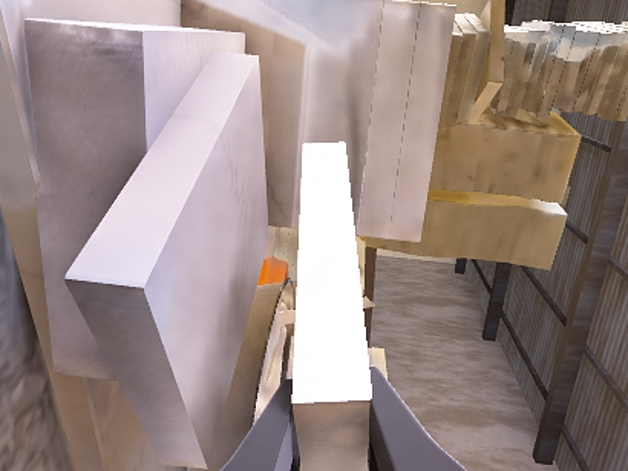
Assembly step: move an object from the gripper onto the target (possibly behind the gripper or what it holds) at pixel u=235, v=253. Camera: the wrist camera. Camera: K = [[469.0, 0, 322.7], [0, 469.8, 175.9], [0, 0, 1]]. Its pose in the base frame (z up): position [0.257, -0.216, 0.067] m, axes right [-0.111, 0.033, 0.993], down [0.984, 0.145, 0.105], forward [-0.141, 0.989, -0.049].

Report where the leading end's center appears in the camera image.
[309, 339]

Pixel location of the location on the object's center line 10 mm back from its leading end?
[339, 338]

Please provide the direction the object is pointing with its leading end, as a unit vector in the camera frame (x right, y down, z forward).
[-1.00, 0.04, 0.01]

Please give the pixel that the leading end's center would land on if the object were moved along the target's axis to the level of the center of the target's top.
[228, 329]

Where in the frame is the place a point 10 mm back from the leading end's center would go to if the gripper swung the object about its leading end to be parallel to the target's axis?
[339, 343]

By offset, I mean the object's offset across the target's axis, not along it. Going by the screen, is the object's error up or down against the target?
The error is down on the screen.

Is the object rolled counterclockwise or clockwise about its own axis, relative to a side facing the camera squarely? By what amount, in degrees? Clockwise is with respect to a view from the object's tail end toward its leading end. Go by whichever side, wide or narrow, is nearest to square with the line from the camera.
Clockwise, 35 degrees

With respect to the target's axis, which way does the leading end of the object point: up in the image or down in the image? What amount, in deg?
Down, 9 degrees

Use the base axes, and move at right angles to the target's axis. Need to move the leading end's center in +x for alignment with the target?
No

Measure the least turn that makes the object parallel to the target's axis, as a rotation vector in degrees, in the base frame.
[1, 9, 0]

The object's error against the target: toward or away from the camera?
Away

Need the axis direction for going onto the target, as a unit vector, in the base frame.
[0.00, 0.00, -1.00]

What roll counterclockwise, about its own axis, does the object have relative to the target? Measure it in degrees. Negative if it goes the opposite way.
-6

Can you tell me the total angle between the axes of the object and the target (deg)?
9 degrees
